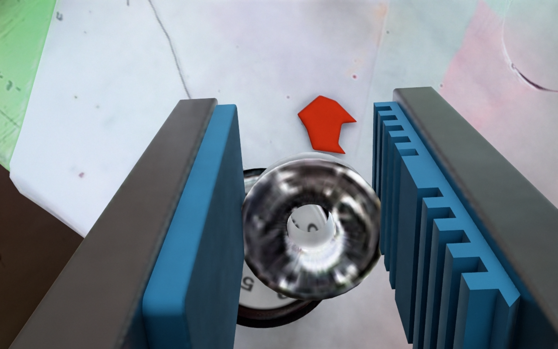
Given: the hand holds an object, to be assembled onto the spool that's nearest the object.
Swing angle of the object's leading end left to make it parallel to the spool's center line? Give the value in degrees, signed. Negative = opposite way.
+6
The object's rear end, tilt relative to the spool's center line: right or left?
left
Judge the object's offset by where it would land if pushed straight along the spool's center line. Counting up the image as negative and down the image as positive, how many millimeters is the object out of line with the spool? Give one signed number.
-5 mm
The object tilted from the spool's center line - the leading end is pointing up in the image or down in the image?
up
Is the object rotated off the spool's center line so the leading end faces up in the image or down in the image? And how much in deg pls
up, 20°
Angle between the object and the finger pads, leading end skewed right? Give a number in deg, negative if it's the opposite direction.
+1
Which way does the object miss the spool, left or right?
right
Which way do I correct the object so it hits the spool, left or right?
left
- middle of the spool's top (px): (264, 245)
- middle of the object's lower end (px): (309, 213)
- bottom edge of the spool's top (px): (264, 320)
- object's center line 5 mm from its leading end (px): (310, 222)
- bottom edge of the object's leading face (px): (309, 273)
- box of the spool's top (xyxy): [191, 174, 335, 319]
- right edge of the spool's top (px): (336, 245)
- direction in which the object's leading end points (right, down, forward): [0.03, -0.20, 0.98]
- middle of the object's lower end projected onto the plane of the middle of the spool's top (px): (292, 223)
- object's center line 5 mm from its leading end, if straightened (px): (313, 211)
